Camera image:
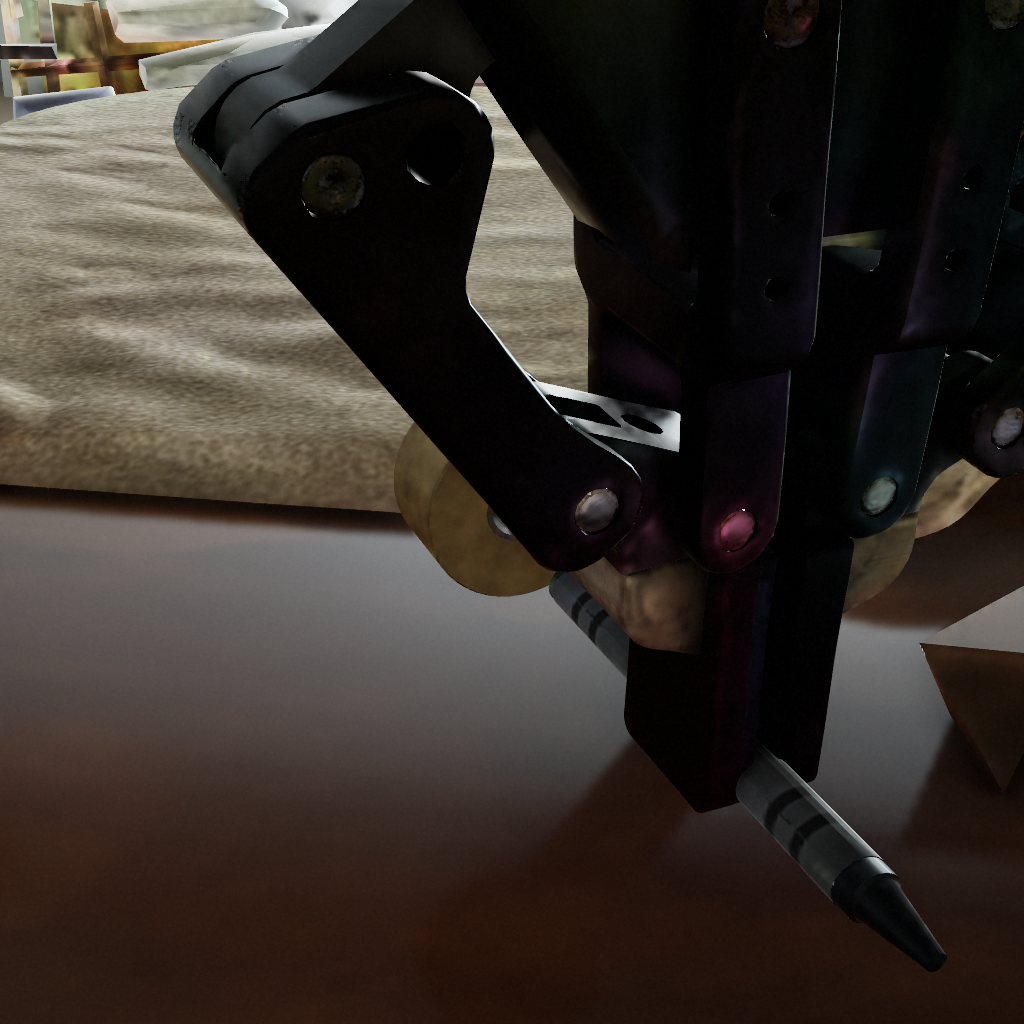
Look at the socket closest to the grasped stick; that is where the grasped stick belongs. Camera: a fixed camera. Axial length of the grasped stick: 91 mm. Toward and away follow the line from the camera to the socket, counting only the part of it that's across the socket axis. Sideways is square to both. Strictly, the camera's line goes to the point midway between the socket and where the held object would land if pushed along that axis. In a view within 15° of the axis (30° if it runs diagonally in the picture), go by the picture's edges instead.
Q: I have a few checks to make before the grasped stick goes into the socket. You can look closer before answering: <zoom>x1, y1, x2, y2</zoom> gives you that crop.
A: <zoom>420, 420, 690, 690</zoom>
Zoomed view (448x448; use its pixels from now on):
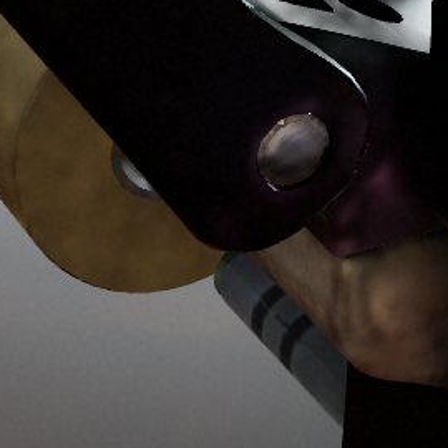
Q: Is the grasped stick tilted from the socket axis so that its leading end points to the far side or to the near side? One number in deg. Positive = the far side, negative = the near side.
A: -5
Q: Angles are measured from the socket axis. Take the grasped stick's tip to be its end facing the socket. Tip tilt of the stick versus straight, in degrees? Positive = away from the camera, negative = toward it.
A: -5°
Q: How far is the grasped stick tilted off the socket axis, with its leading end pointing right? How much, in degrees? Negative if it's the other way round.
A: 0
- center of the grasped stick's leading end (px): x=247, y=267
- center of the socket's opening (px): x=167, y=149
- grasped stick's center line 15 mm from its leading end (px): x=322, y=345
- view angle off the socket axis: 32°
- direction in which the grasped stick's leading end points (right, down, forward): [-0.42, -0.43, 0.80]
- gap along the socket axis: 26.5 mm
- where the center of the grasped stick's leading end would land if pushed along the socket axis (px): x=146, y=158
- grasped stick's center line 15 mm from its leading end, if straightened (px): x=314, y=338
